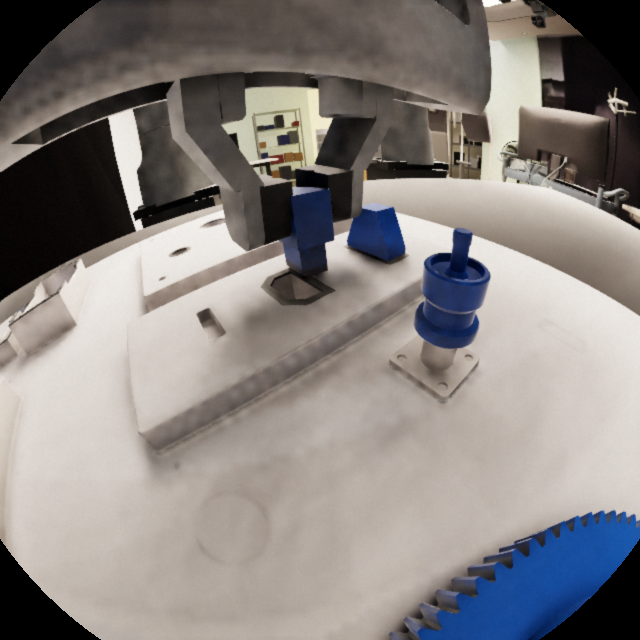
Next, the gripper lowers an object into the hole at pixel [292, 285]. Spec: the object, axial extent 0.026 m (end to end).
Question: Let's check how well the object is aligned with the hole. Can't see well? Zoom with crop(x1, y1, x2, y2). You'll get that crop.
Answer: crop(200, 140, 400, 340)
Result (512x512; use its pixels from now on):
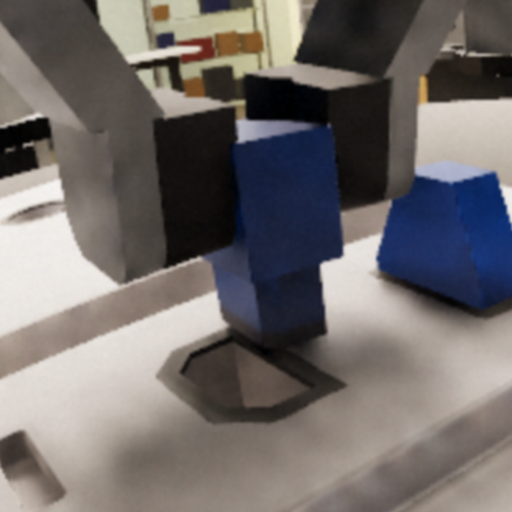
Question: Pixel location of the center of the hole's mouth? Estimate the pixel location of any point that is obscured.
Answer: [236, 372]
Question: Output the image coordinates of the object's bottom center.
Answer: [268, 323]
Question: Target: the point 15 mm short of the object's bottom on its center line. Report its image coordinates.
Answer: [253, 215]
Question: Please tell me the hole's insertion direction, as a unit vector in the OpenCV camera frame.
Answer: [0.09, 0.79, 0.60]
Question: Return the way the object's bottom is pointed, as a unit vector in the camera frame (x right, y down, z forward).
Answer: [0.11, 0.81, 0.57]
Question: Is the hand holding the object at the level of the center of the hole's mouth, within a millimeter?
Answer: Yes
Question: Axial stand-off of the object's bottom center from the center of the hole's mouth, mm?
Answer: 1 mm
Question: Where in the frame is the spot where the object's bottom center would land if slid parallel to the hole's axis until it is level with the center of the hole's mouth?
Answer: [269, 329]
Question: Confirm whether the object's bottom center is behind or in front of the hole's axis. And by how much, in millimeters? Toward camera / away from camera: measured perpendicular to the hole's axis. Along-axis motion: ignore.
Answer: 10 mm behind
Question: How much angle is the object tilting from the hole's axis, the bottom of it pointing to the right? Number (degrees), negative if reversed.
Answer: 0
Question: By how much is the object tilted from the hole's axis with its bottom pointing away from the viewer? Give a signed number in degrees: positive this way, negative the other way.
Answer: -2
